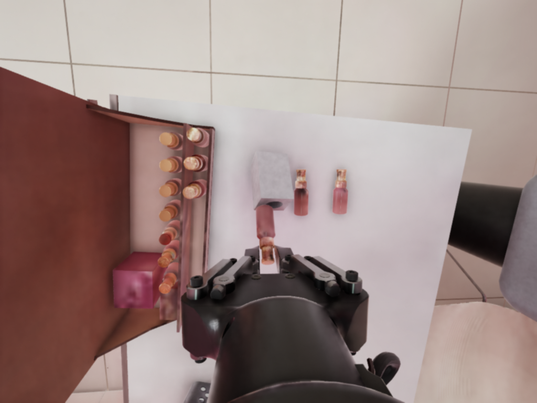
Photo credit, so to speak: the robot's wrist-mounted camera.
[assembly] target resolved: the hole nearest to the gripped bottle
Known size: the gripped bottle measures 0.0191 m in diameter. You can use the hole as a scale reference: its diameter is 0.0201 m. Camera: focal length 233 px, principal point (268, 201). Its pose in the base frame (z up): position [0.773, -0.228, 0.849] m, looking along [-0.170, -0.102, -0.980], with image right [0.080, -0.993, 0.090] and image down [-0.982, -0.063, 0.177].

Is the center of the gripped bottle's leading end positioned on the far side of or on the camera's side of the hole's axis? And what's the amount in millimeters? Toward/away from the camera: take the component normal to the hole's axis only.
Can't tell exactly from this view: probably between 5.0 mm to the camera's side and 8.0 mm to the far side. I'd look again from closer, or from another side.

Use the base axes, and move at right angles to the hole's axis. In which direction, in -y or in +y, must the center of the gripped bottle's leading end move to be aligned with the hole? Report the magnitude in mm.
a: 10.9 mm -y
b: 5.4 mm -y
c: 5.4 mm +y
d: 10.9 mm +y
a

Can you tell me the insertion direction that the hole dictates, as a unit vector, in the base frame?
[0.83, 0.11, -0.55]

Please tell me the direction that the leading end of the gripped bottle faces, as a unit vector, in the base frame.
[0.73, 0.07, -0.68]

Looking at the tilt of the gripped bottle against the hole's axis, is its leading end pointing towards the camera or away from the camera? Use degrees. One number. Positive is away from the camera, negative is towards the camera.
10

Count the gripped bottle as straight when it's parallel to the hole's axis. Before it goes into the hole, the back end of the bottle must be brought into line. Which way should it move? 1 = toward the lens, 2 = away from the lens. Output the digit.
2

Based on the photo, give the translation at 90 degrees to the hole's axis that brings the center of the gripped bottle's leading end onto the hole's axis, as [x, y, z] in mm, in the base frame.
[0.4, -10.9, -1.7]
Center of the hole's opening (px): (273, 205)
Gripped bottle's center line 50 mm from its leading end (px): (267, 253)
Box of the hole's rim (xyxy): [264, 201, 282, 208]
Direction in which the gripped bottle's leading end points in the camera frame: [-0.07, -0.84, 0.54]
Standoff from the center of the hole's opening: 4.3 mm
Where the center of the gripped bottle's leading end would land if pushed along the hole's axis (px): (263, 205)
